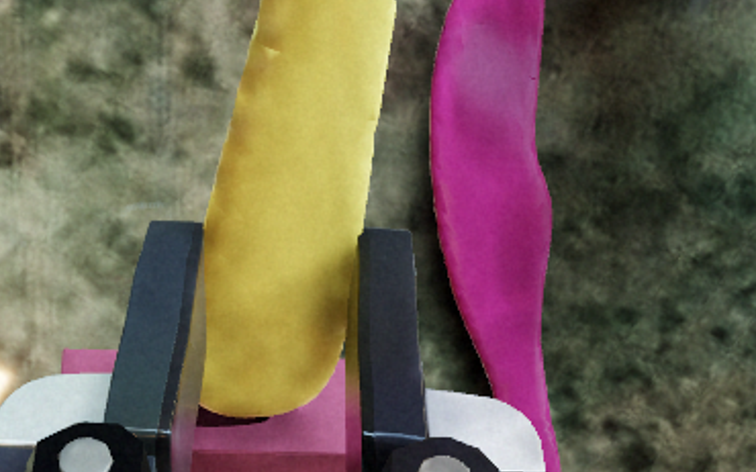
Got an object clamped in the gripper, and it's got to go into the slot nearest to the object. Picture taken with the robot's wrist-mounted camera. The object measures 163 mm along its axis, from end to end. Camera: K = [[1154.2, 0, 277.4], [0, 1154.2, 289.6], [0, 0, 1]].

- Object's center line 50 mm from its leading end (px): [281, 176]
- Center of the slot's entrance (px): [190, 411]
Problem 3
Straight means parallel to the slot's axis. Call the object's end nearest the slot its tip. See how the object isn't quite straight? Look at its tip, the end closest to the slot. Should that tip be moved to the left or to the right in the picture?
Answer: Left
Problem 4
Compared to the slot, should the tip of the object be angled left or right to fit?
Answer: Left.
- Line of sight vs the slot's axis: 41 deg
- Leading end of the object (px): [250, 412]
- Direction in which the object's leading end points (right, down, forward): [-0.09, 0.63, 0.77]
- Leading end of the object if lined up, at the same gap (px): [191, 403]
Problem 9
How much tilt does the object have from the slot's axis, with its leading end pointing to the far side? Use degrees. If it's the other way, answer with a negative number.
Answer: 8
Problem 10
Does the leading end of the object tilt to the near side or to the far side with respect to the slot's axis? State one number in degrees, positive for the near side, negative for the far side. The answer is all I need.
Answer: -8
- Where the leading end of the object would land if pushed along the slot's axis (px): [248, 420]
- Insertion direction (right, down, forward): [-0.13, 0.73, 0.67]
